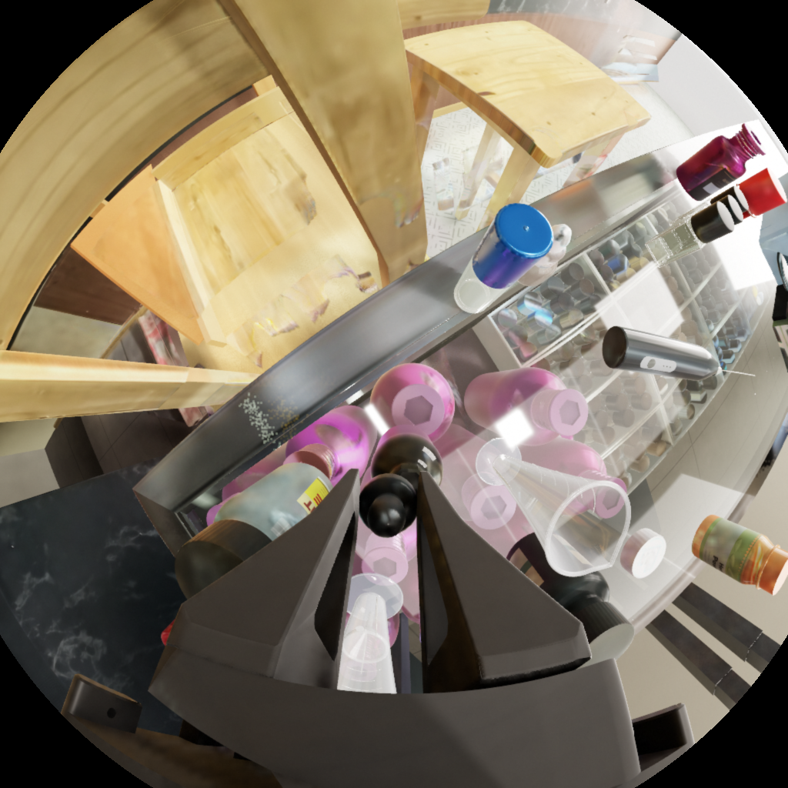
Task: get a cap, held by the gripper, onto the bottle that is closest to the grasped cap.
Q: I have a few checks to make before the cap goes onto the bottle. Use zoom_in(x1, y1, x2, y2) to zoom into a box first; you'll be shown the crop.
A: zoom_in(330, 440, 470, 580)
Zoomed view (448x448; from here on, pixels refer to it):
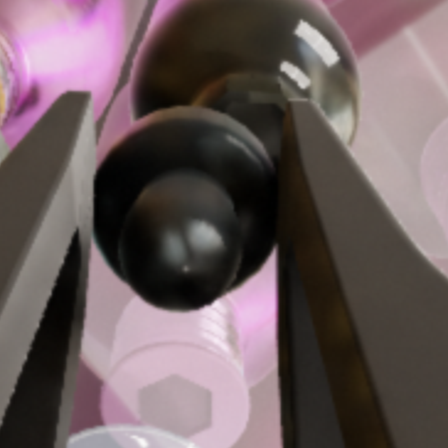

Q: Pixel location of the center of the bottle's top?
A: [251, 152]

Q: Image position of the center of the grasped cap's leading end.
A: [187, 192]

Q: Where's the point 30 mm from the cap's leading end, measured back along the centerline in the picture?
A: [179, 254]

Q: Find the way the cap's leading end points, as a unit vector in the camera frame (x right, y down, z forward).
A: [0.01, 0.13, 0.99]

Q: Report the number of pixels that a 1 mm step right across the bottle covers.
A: 8.0

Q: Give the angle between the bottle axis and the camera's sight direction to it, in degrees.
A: 18.1°

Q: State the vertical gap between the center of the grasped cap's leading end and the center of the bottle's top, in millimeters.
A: 4.0 mm

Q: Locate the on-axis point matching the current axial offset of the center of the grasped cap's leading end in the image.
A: [252, 162]

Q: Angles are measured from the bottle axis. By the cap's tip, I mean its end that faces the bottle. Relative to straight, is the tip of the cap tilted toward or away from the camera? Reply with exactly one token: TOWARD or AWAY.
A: AWAY

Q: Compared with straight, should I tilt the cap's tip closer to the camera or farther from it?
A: Closer to the camera.

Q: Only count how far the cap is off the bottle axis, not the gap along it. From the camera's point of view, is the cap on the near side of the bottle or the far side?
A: The far side.

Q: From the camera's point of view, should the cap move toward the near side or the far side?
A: Toward the near side.

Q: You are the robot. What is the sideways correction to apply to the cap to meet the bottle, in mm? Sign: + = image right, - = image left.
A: +8.0 mm

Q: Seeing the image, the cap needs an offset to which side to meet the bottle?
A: The right

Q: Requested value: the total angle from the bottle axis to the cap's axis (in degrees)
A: 8.7°
